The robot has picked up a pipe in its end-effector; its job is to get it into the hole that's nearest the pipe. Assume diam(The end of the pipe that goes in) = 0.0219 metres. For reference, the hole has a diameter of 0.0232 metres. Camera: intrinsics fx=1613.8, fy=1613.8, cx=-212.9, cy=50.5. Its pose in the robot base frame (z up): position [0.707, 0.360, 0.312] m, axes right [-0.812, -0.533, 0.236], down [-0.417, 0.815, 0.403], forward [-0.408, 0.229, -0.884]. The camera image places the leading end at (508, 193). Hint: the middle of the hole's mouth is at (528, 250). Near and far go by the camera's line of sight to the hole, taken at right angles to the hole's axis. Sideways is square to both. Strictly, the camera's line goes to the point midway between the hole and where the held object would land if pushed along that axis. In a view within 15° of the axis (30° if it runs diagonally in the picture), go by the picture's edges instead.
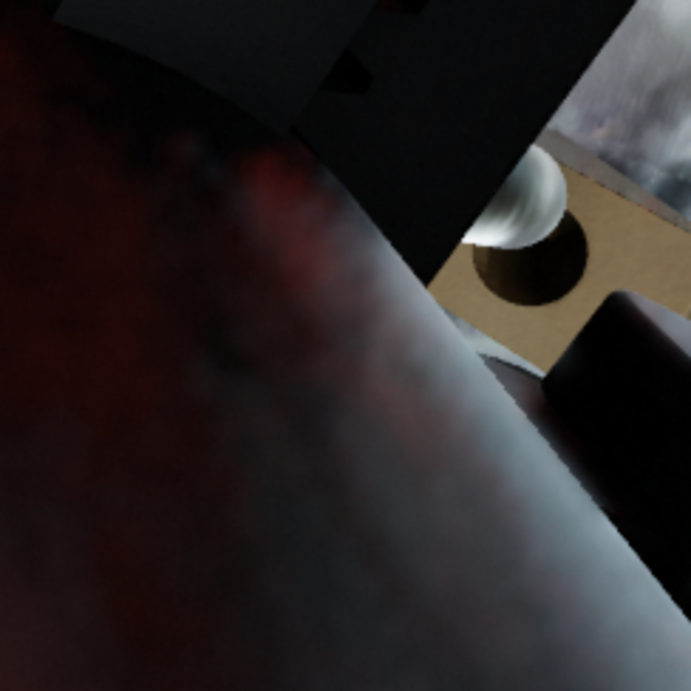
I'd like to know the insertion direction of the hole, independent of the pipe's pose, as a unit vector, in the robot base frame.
[-0.93, 0.00, -0.36]
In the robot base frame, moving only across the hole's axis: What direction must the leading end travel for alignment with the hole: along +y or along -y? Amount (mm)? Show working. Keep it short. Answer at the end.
Move down in the image ≈ 8.7 mm, along [-0.07, 0.98, 0.18]
Move farther from the camera ≈ -0.4 mm, along [0.36, 0.19, -0.91]
y: 8.7 × 0.98 + -0.4 × 0.19 = 8.4 mm
=> 8.4 mm +y
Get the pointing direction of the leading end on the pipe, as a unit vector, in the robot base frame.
[-0.89, -0.05, -0.46]
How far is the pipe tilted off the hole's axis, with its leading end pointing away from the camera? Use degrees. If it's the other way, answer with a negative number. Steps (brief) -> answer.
Leading end at (508, 193)
10 mm back along its center line: (493, 189)
If it were straight, that would be at (490, 184)
The difference has a component of 5.0 px closer to the camera
At about 5.22 px/mm, that's 5.0 / 5.22 = 1.0 mm
Its tail end leans asin(1.0 / 10) = 6° that way, so its leading end points farther from the camera
=> +6
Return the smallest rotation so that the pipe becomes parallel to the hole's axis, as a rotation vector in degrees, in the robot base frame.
[1, 6, -3]
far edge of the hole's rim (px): (477, 226)
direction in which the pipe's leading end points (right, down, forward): [0.64, 0.14, 0.76]
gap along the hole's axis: 21.9 mm
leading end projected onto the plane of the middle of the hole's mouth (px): (546, 212)
